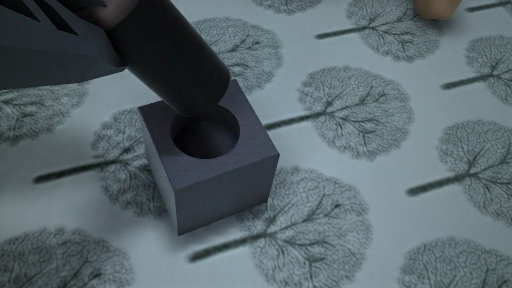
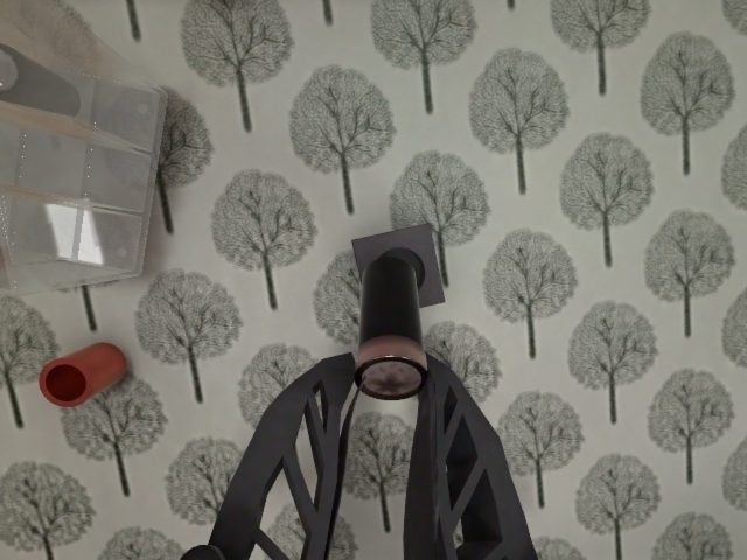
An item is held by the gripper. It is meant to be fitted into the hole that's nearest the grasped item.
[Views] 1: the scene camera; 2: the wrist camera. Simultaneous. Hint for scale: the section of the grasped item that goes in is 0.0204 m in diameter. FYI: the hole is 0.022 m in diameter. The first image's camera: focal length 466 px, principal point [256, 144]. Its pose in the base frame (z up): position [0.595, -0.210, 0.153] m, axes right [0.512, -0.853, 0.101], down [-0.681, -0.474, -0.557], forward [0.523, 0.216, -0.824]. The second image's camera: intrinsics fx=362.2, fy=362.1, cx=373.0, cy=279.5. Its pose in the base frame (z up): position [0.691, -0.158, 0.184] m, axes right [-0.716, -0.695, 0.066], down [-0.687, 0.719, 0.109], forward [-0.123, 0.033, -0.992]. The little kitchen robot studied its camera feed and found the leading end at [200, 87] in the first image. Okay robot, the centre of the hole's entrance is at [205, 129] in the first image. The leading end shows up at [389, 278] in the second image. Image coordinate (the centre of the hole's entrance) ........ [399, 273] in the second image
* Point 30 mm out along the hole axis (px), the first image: [206, 63]
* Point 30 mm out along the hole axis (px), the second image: [411, 281]
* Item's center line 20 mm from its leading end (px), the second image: [389, 315]
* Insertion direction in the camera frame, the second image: [-0.07, -0.11, 0.99]
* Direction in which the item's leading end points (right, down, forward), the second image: [0.02, -0.63, 0.77]
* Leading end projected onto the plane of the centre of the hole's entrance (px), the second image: [385, 275]
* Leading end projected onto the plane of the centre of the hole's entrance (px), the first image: [200, 115]
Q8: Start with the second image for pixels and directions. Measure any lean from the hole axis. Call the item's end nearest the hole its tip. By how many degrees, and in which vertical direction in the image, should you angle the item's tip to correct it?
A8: 33° down
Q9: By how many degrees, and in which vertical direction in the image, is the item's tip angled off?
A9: 33° up
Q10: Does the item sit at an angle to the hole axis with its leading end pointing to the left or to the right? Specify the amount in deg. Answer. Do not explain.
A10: 4° right
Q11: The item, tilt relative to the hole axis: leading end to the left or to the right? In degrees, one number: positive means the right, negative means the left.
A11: 4
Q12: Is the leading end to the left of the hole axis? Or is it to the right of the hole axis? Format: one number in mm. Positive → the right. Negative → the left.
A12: -5.8
